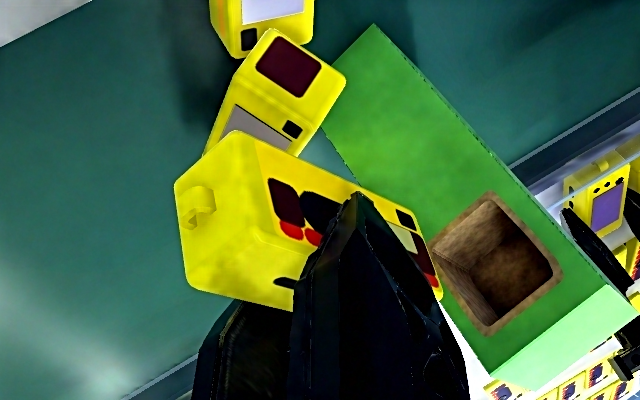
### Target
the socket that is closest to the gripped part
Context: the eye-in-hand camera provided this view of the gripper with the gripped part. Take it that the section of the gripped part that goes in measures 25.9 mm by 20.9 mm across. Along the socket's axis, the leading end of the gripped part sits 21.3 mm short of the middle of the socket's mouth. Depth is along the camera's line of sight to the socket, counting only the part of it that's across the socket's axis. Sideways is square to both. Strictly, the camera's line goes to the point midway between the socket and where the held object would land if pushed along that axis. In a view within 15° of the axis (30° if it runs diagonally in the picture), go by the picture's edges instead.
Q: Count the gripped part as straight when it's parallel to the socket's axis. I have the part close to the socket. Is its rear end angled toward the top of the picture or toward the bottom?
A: Bottom

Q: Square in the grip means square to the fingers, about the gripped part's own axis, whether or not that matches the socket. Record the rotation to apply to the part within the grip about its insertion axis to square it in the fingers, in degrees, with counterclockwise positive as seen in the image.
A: -2.6°

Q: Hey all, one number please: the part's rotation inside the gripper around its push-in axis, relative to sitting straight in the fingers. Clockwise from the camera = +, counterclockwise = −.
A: -2.6°

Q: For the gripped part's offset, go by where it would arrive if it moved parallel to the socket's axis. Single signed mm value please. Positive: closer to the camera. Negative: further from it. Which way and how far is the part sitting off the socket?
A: -8.7

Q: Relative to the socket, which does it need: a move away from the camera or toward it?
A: toward

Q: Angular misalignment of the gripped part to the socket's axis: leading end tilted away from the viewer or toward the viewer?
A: toward

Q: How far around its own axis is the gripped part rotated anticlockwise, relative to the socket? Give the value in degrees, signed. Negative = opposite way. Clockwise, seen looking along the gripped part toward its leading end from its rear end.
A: -13.0

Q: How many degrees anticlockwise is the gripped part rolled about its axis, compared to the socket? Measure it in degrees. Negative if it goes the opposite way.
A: -13.0

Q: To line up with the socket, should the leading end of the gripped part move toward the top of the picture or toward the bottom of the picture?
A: up

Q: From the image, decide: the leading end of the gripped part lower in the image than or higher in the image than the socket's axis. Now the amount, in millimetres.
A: 14.0 mm lower

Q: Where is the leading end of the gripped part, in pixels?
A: (399, 271)

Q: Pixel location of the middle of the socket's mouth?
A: (489, 260)

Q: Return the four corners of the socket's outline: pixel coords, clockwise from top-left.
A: (428, 250), (492, 195), (558, 272), (485, 330)

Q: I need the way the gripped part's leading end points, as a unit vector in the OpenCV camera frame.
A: [0.67, 0.28, 0.68]

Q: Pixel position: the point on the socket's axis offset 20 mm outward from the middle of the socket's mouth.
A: (457, 239)

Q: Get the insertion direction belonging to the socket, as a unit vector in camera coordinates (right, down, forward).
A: [0.57, 0.32, 0.75]

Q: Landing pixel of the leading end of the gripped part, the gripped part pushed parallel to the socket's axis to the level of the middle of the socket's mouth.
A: (437, 290)

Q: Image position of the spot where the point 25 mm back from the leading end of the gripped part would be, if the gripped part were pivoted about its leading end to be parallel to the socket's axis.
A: (345, 244)

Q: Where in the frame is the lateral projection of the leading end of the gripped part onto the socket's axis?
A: (455, 238)
